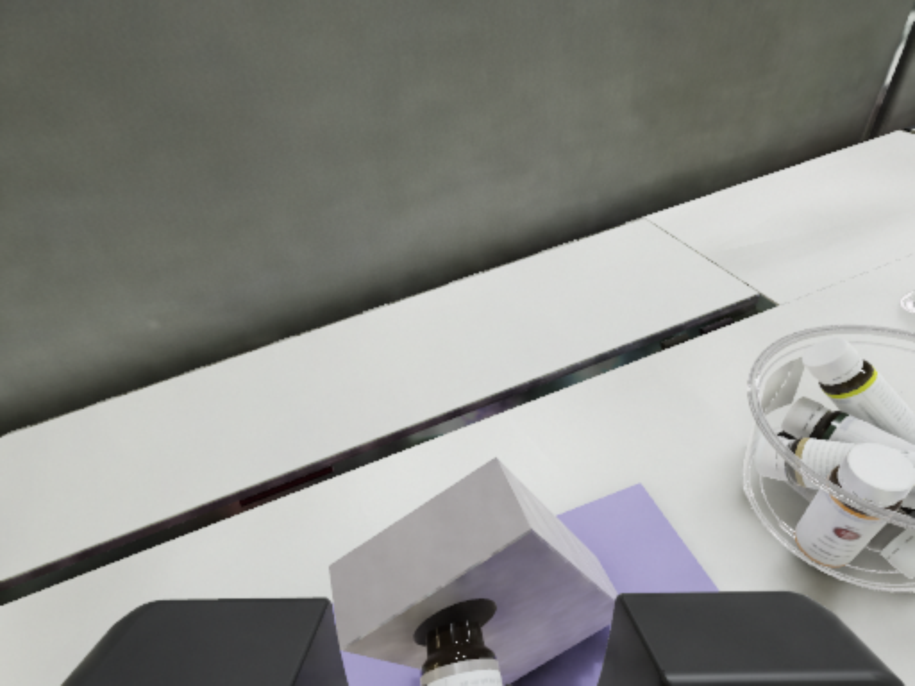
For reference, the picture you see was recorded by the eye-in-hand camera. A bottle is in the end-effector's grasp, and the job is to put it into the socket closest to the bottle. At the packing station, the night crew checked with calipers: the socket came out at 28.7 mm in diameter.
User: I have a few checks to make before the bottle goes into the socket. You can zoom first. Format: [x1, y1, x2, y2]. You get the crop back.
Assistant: [350, 506, 530, 686]
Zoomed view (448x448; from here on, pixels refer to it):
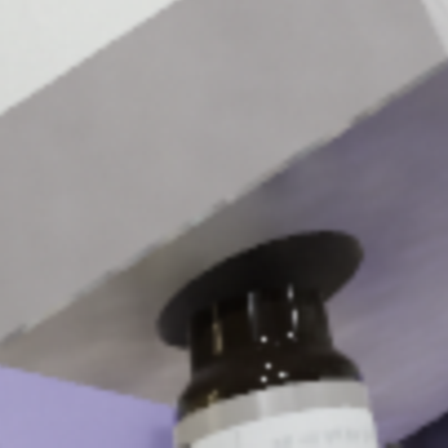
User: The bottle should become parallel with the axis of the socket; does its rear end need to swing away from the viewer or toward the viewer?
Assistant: toward
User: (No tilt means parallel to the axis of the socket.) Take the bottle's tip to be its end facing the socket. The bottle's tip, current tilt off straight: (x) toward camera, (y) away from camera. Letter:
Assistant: x
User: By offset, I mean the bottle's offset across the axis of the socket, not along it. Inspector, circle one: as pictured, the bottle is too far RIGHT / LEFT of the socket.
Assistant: Left
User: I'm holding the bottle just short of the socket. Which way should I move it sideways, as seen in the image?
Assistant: Right.
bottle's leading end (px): (255, 312)
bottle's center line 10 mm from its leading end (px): (269, 402)
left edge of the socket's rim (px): (157, 335)
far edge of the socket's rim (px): (273, 330)
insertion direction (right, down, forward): [-0.32, -0.59, 0.74]
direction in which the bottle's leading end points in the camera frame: [-0.18, -0.70, 0.69]
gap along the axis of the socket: 2 mm
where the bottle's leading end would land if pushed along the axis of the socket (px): (250, 296)
